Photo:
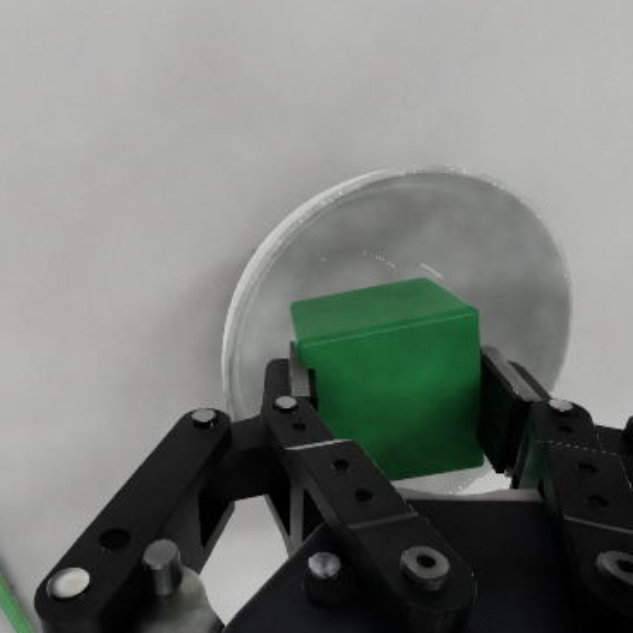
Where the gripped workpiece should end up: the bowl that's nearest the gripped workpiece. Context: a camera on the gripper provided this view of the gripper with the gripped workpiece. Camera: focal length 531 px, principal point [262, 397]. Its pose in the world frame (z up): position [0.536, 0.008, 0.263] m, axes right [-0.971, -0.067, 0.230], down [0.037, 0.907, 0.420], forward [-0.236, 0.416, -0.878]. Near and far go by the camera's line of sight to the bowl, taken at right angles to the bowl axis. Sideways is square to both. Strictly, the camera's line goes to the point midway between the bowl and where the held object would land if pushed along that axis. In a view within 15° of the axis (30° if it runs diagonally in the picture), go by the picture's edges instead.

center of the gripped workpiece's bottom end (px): [365, 353]
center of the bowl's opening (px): [406, 368]
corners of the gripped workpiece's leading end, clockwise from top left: [289, 301], [426, 275], [436, 401], [310, 423]
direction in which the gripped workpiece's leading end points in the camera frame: [0.01, -0.38, 0.92]
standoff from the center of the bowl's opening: 12.0 mm
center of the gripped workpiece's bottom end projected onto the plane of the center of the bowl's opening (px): [353, 342]

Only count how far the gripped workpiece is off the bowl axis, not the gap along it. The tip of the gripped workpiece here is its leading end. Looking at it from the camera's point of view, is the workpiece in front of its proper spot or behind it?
front

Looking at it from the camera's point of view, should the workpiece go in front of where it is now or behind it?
behind

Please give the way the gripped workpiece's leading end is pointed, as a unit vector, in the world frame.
[-0.24, 0.04, -0.97]

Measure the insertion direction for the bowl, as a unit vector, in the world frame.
[0.00, 0.00, -1.00]

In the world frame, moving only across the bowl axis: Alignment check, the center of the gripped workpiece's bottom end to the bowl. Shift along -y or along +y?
+y

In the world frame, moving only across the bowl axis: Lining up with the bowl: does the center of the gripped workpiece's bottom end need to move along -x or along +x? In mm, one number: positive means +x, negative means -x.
-25.3

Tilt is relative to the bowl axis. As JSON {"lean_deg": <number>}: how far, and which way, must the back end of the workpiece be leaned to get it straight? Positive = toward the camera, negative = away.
{"lean_deg": -12}

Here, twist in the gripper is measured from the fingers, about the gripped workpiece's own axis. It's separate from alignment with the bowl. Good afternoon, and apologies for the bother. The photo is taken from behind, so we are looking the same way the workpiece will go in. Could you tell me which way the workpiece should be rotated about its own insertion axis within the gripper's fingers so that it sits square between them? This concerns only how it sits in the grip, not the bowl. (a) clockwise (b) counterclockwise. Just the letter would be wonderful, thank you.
a
